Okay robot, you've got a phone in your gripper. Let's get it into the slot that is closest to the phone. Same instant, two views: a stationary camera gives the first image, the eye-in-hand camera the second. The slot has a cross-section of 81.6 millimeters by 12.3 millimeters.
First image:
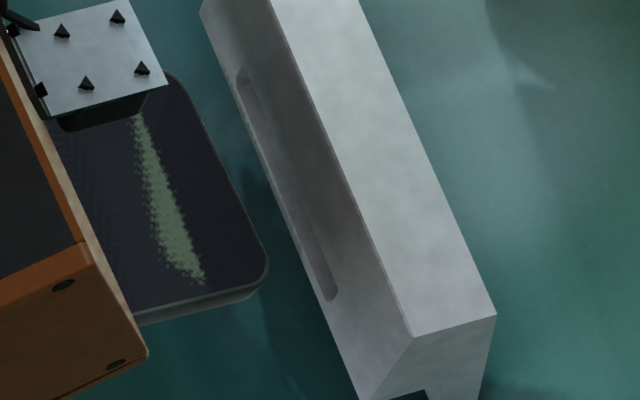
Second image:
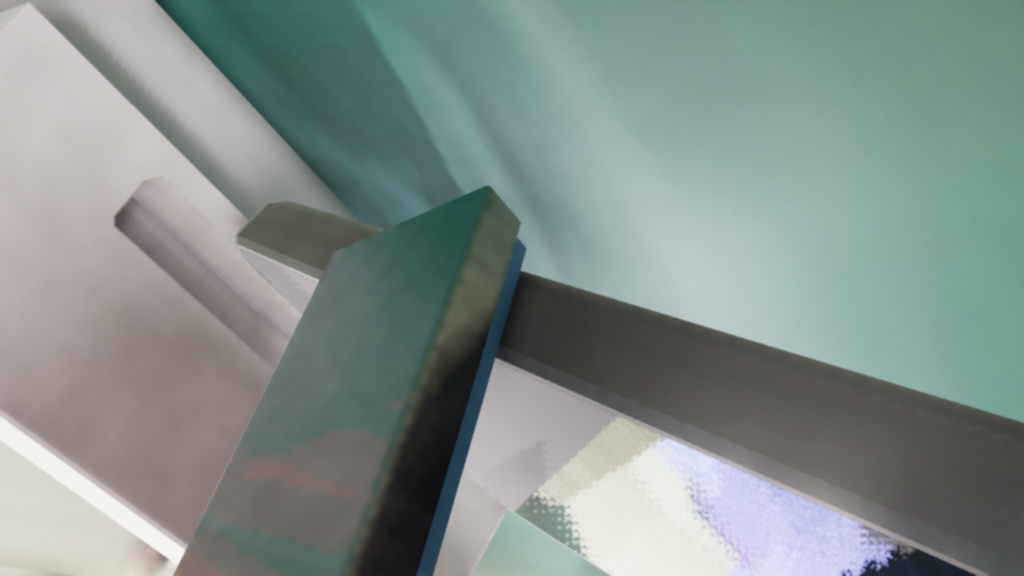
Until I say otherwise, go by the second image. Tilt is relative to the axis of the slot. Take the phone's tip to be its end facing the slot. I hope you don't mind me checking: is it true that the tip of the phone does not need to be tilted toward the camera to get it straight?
No

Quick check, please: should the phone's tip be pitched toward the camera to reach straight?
Yes

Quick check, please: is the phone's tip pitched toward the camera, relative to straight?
No

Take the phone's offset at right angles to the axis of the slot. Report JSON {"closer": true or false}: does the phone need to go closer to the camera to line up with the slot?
{"closer": true}

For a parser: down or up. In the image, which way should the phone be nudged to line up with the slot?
up

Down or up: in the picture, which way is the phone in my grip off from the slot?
down

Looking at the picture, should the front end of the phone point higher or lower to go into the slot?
lower

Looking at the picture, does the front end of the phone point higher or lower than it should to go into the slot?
higher

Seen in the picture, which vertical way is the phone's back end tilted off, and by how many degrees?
Down, 10°
